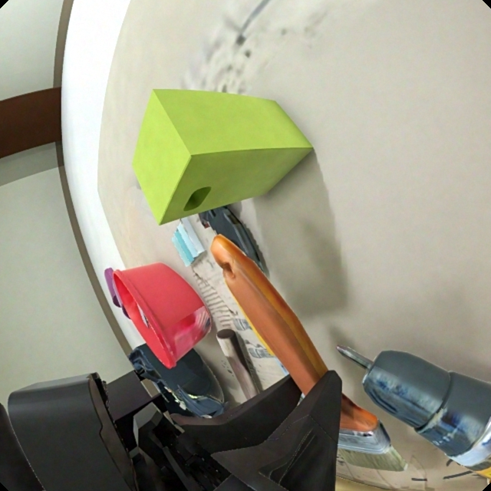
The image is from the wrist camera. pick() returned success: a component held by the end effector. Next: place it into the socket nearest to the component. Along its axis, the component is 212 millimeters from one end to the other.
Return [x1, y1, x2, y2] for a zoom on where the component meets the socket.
[60, 110, 330, 380]
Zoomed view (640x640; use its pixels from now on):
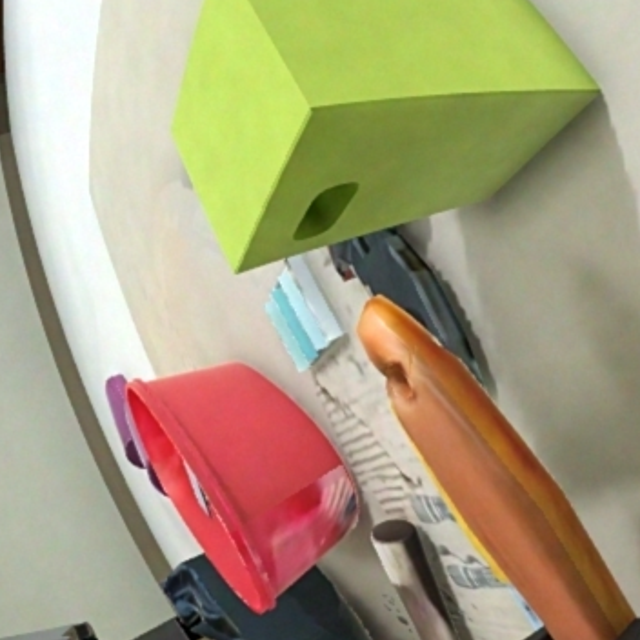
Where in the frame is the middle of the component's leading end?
(369, 300)
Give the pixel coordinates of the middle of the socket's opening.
(324, 212)
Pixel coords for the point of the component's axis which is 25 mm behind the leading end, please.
(434, 399)
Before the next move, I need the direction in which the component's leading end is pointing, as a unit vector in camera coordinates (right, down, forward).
[-0.55, -0.83, 0.06]
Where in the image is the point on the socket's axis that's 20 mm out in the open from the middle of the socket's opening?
(364, 284)
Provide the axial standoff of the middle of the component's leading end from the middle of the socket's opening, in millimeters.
25.2
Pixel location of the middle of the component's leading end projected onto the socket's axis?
(375, 304)
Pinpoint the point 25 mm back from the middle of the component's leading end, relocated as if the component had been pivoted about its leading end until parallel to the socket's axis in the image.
(428, 403)
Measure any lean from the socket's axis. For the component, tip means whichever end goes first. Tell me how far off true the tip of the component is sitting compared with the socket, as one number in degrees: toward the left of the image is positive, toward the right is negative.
4°
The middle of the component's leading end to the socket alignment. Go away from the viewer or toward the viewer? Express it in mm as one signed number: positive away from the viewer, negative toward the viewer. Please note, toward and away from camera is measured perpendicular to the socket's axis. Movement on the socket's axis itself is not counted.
6.1
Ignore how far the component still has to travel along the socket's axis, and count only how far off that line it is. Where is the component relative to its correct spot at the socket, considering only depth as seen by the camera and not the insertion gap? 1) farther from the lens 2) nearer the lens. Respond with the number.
2
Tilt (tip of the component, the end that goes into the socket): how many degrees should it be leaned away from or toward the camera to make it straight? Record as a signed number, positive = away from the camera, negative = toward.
3°
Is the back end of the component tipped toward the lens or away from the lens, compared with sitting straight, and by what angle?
Away from the lens, 3°
